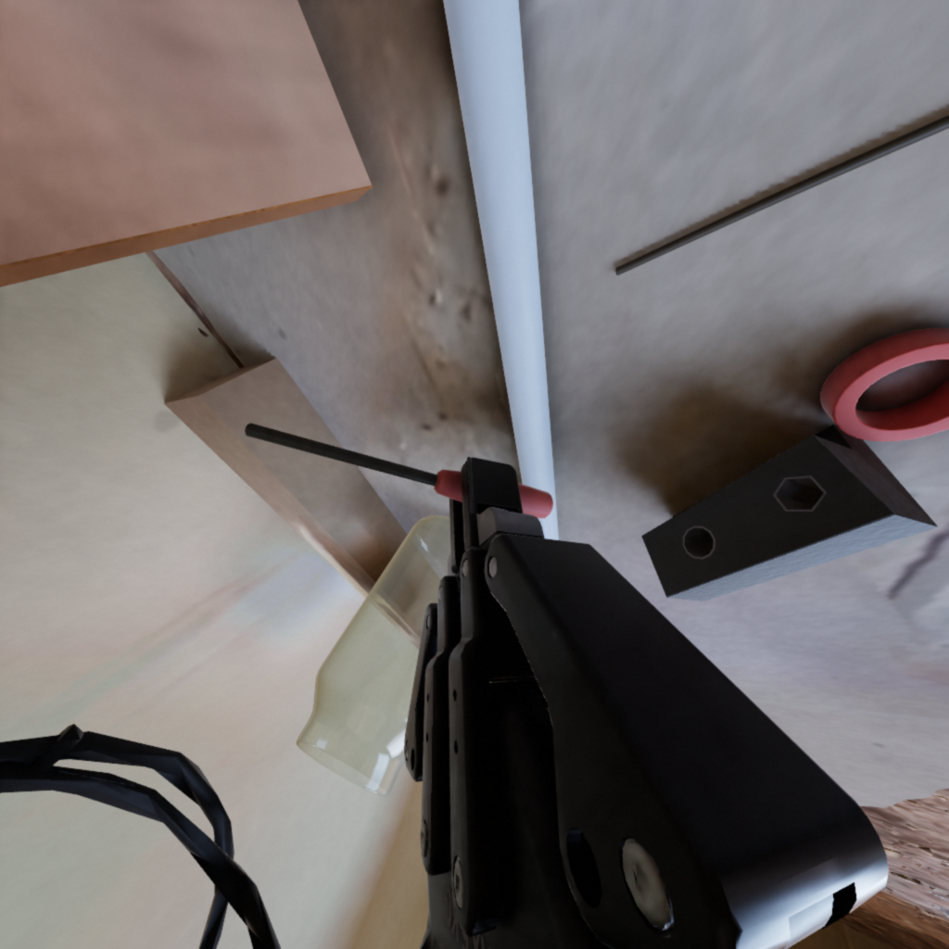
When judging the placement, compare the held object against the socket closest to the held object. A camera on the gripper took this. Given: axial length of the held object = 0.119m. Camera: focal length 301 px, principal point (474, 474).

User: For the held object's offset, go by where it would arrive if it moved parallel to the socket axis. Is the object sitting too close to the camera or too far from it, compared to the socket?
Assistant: Too close

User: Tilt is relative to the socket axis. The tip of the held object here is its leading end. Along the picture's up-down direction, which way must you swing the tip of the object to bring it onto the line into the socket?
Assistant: Upward

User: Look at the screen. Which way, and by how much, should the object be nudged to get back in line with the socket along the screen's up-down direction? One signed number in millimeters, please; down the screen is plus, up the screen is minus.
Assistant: +4.3 mm

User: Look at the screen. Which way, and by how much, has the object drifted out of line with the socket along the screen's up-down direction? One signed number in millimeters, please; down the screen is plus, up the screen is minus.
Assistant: -4.3 mm

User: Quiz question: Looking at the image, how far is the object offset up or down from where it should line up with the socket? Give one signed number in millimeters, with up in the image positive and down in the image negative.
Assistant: +4.3 mm
